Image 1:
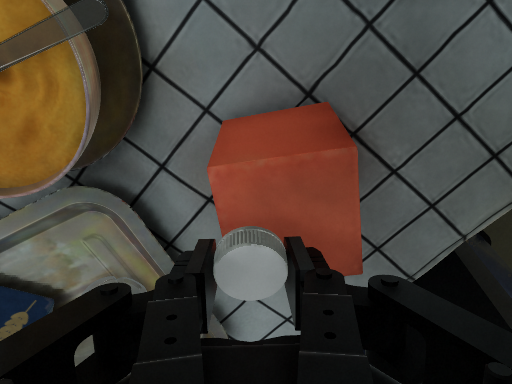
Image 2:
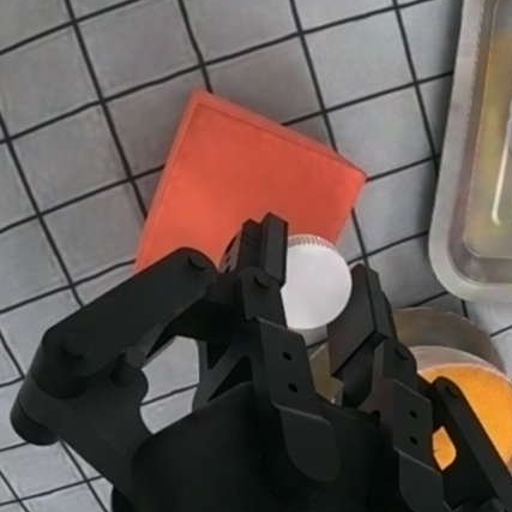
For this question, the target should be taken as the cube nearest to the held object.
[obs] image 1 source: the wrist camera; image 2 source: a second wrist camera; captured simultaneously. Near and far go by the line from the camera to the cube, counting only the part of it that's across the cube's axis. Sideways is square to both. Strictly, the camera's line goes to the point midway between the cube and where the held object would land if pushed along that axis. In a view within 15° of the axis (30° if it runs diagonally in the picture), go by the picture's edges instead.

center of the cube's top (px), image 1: (290, 224)
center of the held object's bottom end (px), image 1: (250, 254)
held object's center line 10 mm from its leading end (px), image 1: (250, 270)
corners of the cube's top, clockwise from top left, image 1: (205, 165), (360, 145), (363, 275), (233, 288)
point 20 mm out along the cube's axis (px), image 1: (293, 250)
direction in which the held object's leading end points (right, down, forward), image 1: [-0.03, -0.48, 0.88]
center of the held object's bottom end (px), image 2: (301, 275)
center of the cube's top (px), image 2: (247, 229)
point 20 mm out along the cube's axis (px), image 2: (254, 247)
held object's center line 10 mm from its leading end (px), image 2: (306, 286)
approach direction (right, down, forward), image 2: [-0.21, -0.34, 0.92]
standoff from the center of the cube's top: 23.4 mm
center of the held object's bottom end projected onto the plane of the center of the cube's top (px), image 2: (288, 251)
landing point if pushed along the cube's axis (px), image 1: (252, 224)
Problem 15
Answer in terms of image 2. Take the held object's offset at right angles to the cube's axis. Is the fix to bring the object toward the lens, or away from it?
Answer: Toward the lens, 14.7 mm.
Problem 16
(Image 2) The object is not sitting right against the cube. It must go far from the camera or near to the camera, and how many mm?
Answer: Near to the camera, by 14.7 mm.
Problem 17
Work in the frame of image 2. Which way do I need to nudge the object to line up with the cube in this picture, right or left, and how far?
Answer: Left, 10.2 mm
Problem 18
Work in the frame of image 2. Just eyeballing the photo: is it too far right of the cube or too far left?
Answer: It's too far right.
